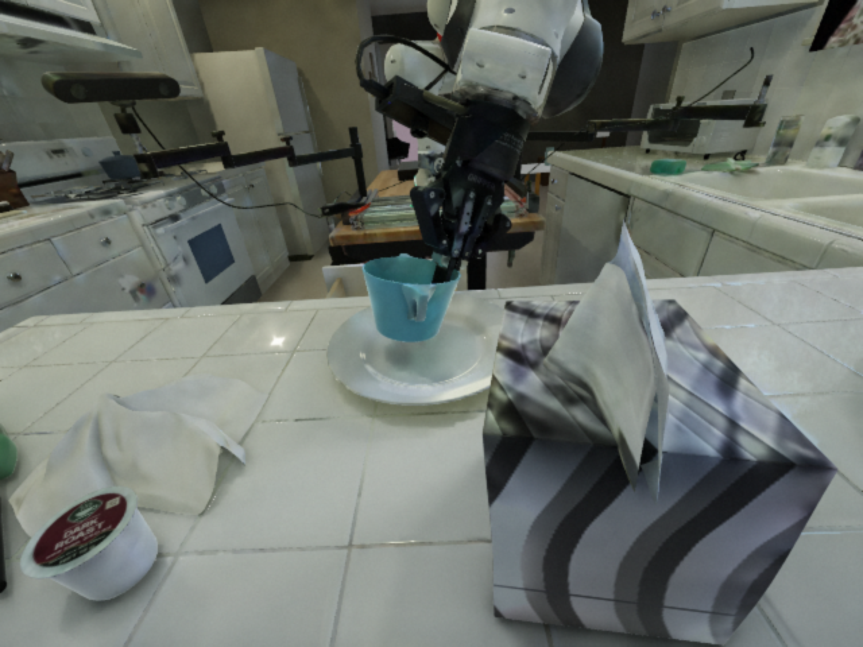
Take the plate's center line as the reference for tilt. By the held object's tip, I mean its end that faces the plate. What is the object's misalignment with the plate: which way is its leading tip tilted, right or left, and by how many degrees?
Left, 9 degrees
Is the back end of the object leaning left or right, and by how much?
Right, 9°
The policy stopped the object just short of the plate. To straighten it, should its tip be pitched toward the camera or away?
Its tip should be pitched away from the camera.
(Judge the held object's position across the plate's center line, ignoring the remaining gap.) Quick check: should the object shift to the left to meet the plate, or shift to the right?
It should shift to the right.
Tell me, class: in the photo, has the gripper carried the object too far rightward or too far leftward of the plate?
It has carried it too far leftward.
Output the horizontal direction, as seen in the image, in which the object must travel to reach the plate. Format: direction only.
right
